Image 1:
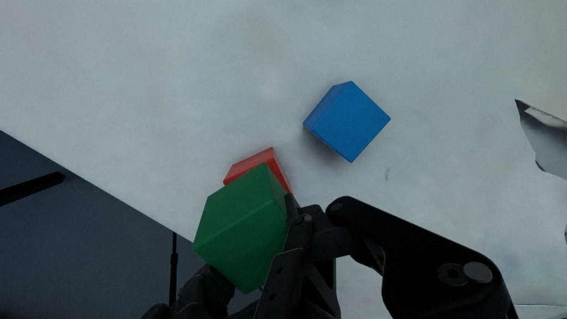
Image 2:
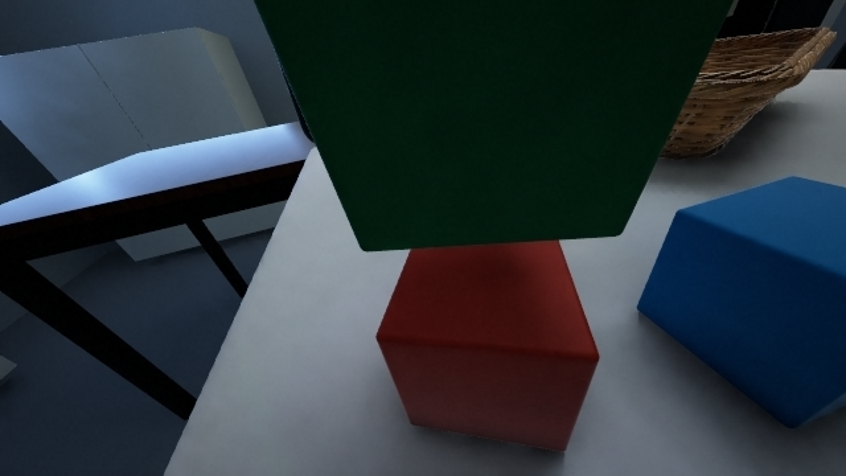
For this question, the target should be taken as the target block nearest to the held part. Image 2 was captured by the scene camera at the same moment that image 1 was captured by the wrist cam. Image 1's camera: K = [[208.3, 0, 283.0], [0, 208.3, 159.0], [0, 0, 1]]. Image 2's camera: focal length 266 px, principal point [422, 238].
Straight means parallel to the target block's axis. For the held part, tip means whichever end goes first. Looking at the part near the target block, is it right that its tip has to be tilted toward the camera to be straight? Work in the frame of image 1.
No
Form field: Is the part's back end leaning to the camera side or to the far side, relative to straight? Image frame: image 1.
The back end leans 6° to the far side.
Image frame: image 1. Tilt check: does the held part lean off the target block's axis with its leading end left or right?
left
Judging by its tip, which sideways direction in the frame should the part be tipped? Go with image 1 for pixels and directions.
Right
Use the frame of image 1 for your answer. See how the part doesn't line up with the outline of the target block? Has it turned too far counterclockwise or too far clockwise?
counterclockwise
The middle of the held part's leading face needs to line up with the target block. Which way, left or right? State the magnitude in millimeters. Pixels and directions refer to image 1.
4.1 mm right
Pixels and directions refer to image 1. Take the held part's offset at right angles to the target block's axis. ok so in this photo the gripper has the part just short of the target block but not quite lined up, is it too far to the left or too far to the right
too far to the left
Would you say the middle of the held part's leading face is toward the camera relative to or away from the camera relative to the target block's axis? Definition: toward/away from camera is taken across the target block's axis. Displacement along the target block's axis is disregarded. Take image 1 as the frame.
toward
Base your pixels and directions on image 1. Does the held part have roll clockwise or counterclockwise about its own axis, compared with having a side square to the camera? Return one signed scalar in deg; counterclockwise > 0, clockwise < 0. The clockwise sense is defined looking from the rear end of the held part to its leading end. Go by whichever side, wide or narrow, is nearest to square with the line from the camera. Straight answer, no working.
31
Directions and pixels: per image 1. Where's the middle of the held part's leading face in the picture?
[254, 201]
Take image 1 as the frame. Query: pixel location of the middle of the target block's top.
[260, 193]
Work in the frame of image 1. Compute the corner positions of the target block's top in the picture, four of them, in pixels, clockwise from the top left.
[221, 181], [273, 157], [296, 204], [247, 226]
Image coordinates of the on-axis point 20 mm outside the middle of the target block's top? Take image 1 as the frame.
[259, 204]
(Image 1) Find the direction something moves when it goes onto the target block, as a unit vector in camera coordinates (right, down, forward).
[-0.07, -0.26, 0.96]
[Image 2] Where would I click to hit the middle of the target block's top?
[479, 271]
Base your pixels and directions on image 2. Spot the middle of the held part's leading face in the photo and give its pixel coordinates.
[473, 182]
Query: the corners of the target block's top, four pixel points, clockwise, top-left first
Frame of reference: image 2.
[417, 228], [555, 225], [604, 359], [372, 337]
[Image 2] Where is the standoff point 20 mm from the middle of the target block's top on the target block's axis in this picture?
[477, 212]
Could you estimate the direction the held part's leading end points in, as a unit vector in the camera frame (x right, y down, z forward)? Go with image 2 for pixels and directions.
[0.15, 0.73, 0.67]
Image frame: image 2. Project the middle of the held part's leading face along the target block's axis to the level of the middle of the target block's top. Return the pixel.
[477, 258]
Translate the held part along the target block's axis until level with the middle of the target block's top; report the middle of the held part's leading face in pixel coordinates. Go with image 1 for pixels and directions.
[256, 188]
